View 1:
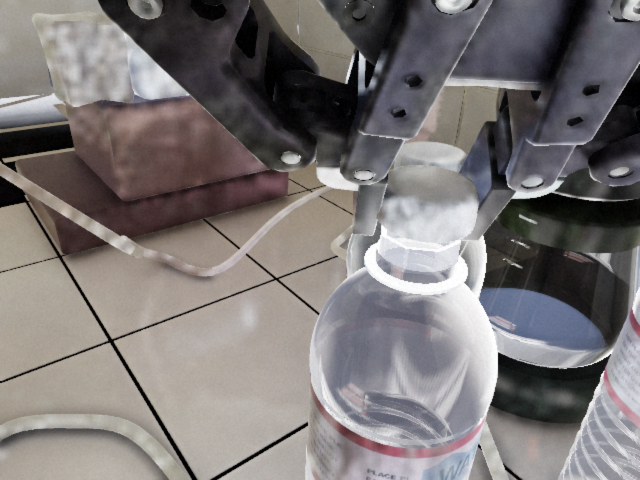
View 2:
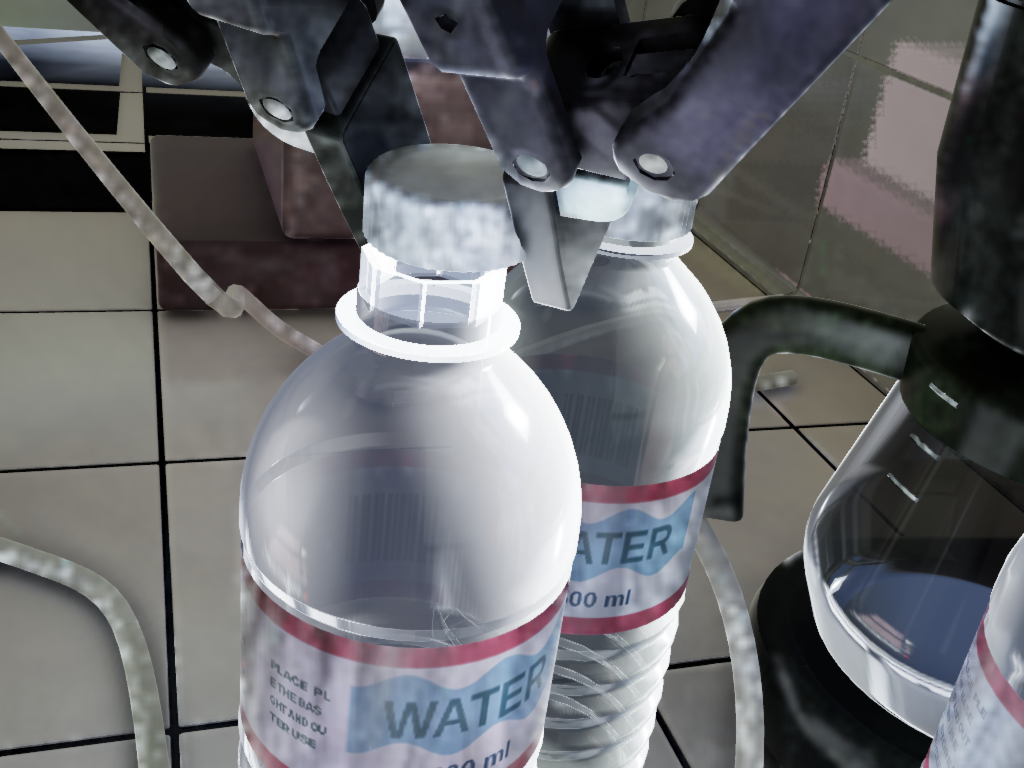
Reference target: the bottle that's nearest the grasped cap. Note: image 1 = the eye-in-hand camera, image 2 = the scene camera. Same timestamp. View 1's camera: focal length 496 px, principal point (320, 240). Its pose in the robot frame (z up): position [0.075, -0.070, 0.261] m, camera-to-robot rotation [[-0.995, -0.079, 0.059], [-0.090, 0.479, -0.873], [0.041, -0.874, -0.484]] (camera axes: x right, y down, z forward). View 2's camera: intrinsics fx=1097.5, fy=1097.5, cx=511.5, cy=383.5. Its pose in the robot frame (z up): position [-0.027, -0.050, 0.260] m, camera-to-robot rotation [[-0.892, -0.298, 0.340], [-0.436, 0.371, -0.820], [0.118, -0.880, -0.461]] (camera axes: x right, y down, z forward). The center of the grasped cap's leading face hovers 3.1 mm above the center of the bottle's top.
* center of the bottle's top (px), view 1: (420, 231)
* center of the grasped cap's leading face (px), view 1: (423, 217)
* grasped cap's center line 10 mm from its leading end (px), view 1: (429, 187)
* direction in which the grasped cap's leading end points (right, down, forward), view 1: [-0.04, 0.84, 0.54]
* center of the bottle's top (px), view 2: (434, 256)
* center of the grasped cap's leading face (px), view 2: (451, 235)
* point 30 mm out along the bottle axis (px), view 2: (450, 76)
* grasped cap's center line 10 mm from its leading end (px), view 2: (455, 178)
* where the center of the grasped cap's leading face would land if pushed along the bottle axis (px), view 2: (449, 252)
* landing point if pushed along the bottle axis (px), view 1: (422, 226)
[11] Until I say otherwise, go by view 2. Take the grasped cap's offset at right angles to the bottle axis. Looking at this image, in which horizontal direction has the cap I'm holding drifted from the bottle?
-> To the right.
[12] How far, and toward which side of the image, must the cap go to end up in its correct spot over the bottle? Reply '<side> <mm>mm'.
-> left 3mm
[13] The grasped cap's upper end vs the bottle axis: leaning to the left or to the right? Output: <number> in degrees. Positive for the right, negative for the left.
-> -1
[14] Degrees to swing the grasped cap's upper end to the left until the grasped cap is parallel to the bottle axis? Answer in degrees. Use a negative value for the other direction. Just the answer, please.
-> -1
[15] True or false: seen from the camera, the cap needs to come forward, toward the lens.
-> True
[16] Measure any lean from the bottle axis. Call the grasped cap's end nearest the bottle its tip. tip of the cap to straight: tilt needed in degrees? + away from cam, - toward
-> -3°
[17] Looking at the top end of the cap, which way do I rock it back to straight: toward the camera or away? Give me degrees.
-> Away from the camera, 3°
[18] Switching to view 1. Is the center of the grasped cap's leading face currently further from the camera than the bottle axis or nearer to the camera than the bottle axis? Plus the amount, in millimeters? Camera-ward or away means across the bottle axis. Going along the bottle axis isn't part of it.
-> 4 mm further
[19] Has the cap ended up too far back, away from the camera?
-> Yes
